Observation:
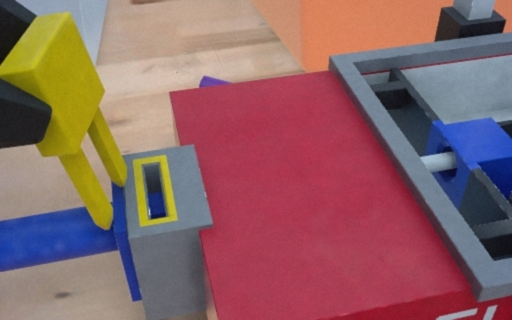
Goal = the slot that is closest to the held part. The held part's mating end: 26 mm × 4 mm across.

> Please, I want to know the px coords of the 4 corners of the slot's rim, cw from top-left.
(140, 163), (159, 160), (168, 215), (147, 219)

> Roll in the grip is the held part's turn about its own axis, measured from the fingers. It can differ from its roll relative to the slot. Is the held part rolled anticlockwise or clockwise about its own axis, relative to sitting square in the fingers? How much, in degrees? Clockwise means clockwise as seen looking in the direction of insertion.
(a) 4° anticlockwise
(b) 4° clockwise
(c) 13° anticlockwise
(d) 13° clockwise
d

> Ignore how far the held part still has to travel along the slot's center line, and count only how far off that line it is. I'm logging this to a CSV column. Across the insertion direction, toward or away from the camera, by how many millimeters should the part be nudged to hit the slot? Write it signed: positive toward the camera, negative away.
-5.2

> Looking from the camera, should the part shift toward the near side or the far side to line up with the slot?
Far side

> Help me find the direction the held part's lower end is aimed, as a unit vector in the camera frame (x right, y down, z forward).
[0.20, 0.74, 0.64]

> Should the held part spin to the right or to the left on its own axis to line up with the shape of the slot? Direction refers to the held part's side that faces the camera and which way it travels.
Right

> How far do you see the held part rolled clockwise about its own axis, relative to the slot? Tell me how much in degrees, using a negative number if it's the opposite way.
17

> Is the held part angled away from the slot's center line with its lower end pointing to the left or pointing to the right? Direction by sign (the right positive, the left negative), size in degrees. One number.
11

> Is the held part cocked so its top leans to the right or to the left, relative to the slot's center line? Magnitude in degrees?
Left, 11°

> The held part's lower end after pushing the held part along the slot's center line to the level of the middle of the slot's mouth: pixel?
(117, 206)

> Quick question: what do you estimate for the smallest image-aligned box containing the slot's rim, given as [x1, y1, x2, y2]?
[140, 160, 168, 219]

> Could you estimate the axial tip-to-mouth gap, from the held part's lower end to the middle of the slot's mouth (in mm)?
1.7 mm

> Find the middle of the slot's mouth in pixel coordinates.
(153, 188)

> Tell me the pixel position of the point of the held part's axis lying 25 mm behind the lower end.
(87, 144)

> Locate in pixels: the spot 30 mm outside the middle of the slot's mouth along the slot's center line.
(141, 116)

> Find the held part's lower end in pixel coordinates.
(116, 202)

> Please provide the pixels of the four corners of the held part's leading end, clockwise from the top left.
(121, 177), (128, 176), (110, 230), (102, 231)

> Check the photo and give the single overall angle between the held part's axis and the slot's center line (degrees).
11°
